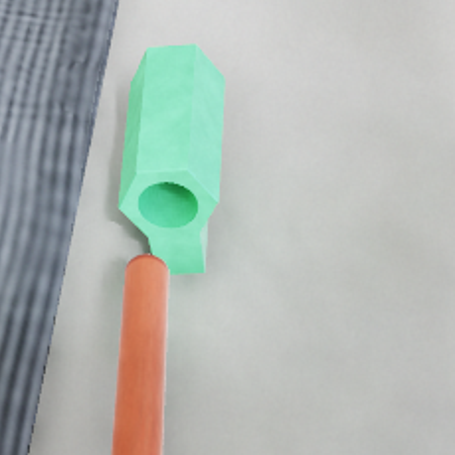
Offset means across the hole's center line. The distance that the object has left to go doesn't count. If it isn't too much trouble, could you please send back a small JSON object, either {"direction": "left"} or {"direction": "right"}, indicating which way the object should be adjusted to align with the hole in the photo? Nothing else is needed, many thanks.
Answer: {"direction": "right"}

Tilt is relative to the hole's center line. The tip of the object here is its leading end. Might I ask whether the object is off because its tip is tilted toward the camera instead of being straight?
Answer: No

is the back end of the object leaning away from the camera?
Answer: no

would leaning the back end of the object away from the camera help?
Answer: yes

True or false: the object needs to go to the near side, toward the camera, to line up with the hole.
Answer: False
